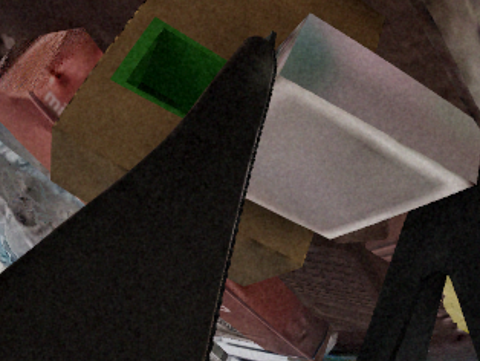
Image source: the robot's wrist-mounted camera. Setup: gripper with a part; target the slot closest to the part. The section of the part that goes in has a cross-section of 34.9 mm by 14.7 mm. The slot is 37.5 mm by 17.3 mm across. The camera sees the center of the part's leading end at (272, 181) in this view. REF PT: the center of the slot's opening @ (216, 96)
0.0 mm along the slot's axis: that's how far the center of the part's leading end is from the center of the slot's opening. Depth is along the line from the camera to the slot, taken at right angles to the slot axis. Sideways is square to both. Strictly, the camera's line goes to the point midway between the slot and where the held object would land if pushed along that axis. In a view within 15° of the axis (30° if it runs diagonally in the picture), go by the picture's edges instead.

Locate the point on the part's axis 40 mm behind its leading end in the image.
(381, 110)
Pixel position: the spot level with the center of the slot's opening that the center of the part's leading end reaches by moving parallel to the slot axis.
(271, 181)
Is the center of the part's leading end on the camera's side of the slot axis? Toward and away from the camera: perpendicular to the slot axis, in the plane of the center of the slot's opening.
Yes
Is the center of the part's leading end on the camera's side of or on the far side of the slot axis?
Camera's side
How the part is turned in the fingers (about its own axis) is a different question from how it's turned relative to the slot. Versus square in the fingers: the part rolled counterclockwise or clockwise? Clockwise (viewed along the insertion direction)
Clockwise
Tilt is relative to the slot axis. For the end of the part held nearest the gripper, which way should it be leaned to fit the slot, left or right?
left
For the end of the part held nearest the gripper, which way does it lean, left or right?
right
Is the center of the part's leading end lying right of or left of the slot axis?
Right
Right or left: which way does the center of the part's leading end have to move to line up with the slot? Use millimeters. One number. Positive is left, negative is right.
21.8
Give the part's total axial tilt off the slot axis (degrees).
2°
